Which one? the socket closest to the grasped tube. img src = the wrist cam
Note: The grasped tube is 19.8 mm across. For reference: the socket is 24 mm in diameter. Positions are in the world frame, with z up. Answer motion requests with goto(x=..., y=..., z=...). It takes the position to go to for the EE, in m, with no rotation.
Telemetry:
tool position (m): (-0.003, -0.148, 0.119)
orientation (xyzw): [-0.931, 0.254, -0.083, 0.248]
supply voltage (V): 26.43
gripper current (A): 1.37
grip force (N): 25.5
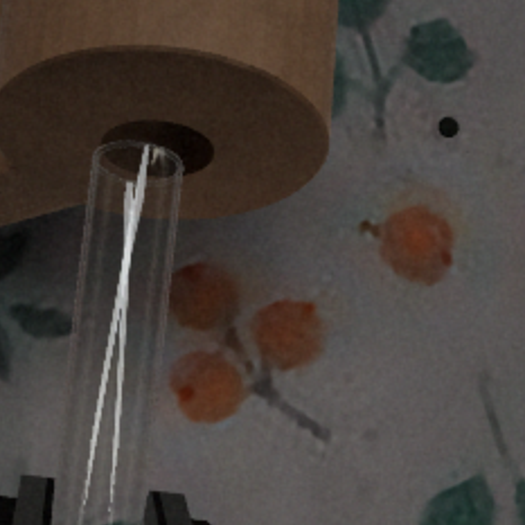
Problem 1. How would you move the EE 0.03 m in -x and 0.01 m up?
goto(x=-0.033, y=-0.148, z=0.129)
